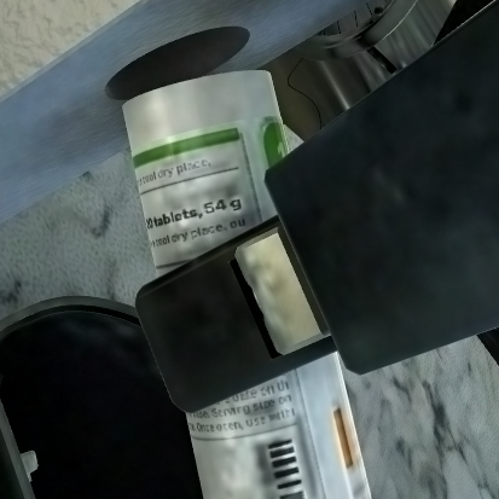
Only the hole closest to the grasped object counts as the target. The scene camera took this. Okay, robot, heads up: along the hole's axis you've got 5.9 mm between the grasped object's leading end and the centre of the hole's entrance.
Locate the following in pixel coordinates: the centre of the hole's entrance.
(178, 64)
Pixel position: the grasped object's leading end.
(196, 90)
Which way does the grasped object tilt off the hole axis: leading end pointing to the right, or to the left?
right
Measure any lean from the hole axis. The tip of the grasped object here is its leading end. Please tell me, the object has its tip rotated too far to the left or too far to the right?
Too far to the right.
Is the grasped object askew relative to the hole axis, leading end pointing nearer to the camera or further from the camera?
nearer
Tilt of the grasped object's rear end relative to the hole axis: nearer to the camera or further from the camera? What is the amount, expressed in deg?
further, 5 degrees
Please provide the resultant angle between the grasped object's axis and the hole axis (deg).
12 degrees
